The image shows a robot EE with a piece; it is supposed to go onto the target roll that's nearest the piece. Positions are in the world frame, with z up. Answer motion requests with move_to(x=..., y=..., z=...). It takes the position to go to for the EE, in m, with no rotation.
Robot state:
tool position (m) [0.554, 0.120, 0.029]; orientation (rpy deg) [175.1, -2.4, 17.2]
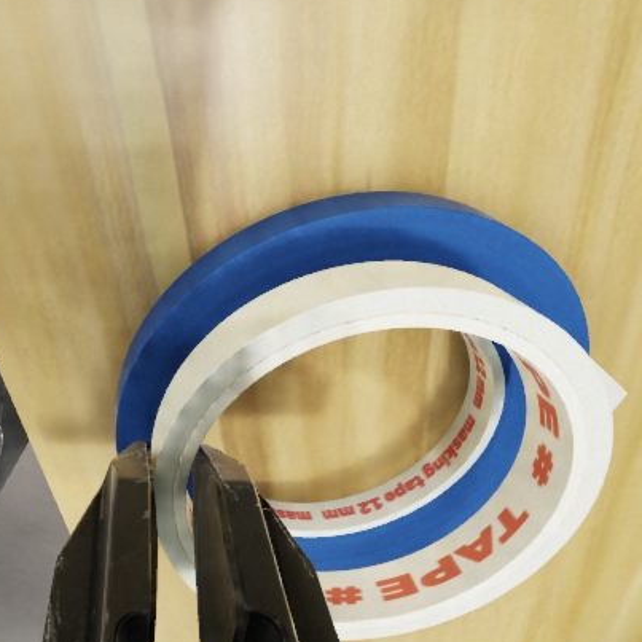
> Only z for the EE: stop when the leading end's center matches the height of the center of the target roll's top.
move_to(x=0.554, y=0.120, z=0.013)
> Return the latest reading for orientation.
[175.1, -2.4, 17.2]
